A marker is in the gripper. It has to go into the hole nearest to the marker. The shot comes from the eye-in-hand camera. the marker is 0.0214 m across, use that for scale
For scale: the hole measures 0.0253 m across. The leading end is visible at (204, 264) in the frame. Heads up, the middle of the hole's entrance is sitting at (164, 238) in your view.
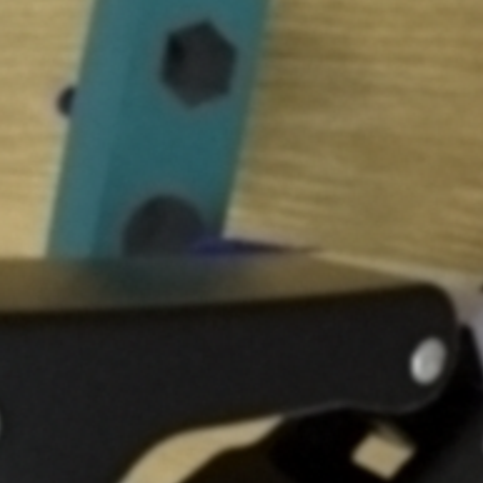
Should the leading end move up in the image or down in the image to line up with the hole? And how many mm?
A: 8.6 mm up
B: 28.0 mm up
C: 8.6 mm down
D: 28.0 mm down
A
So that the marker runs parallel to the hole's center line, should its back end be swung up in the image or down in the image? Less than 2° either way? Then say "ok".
Down
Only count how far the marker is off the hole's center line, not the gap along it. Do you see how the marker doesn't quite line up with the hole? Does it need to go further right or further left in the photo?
It needs to go further left.
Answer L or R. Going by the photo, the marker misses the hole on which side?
R
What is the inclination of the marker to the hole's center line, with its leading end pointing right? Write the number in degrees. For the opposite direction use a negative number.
-7
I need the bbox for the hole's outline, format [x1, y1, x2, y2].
[121, 194, 204, 281]
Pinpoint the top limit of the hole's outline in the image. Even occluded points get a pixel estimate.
(163, 194)
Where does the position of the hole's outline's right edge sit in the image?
(204, 233)
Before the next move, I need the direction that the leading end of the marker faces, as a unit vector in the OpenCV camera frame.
[-0.54, 0.04, 0.84]
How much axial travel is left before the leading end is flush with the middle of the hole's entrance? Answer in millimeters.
1.7 mm
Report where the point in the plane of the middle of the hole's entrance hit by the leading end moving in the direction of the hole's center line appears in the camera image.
(201, 262)
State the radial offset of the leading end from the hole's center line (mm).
14.6 mm
